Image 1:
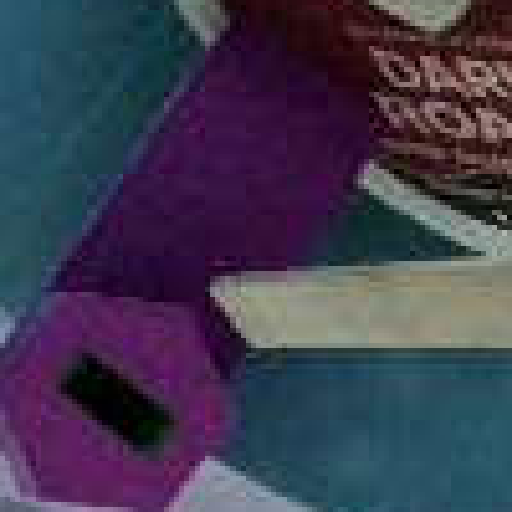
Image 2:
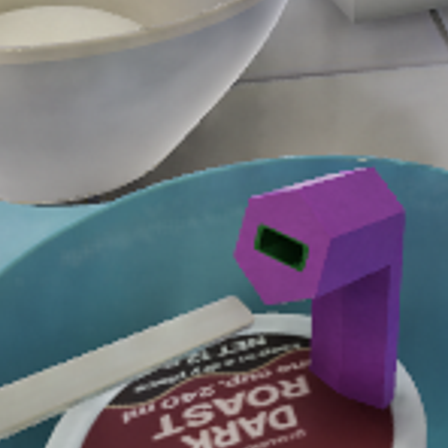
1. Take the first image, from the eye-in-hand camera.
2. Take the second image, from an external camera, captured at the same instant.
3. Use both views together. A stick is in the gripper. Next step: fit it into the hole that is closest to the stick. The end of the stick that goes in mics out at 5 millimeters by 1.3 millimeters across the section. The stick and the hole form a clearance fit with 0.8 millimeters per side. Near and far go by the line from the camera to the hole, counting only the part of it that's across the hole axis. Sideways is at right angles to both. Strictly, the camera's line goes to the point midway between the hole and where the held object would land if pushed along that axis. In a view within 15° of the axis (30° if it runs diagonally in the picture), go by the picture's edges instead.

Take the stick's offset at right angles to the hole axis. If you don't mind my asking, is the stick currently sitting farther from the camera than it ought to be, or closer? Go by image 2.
farther
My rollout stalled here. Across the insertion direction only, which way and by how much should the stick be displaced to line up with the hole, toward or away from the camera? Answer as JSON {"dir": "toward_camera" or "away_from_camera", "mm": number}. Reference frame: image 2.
{"dir": "toward_camera", "mm": 8}
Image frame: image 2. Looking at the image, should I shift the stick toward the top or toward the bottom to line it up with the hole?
Shift it toward the top of the image.
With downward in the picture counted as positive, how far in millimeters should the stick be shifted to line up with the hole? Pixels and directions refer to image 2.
-5 mm
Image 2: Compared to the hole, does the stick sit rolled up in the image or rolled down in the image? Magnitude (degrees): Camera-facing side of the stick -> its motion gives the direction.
down, 16°
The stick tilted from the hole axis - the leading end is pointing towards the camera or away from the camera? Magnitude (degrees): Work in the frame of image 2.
towards, 5°
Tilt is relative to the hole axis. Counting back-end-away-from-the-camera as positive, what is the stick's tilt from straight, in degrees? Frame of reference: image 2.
5 degrees
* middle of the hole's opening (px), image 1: (116, 403)
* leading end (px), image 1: (236, 311)
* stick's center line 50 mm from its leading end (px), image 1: (443, 310)
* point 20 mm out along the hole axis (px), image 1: (154, 408)
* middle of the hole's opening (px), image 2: (281, 247)
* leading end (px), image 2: (243, 310)
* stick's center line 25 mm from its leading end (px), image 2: (63, 384)
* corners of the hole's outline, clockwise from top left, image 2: (263, 226), (305, 246), (299, 268), (257, 248)
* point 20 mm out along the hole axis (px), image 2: (158, 291)
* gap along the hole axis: 1 mm
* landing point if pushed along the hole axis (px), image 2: (246, 309)
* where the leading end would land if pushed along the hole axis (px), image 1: (235, 311)
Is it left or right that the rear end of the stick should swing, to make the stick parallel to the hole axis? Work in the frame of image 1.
left
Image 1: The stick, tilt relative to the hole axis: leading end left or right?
left
